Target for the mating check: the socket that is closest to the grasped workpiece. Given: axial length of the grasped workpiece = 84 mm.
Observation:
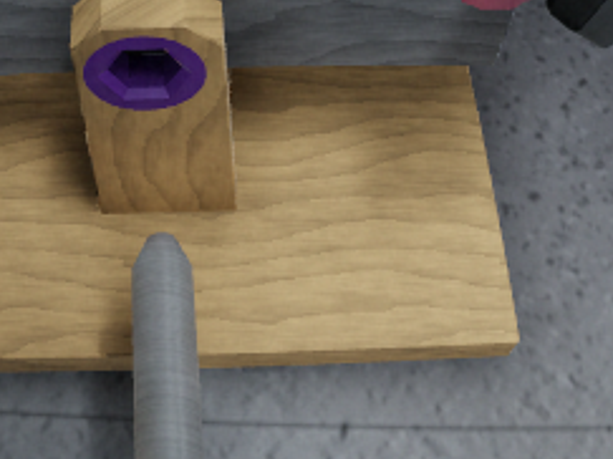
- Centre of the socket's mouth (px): x=145, y=73
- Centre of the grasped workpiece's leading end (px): x=161, y=240
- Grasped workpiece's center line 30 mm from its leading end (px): x=168, y=442
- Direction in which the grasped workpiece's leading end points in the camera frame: [-0.06, -0.79, 0.61]
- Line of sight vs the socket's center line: 53°
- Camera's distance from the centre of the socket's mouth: 13.8 cm

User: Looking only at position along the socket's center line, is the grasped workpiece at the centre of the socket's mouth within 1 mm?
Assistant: No
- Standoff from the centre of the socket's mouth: 21.7 mm
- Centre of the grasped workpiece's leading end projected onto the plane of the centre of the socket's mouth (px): x=160, y=107

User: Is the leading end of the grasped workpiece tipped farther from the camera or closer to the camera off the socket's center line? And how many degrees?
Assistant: Farther, 11°

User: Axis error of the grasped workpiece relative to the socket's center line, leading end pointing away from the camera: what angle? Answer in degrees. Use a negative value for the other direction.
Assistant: 11

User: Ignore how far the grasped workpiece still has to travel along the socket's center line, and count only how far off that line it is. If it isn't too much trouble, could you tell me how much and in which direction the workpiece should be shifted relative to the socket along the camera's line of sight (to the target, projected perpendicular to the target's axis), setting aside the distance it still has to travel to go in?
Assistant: 8.1 mm toward the camera

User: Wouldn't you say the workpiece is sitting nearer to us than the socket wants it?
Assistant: No
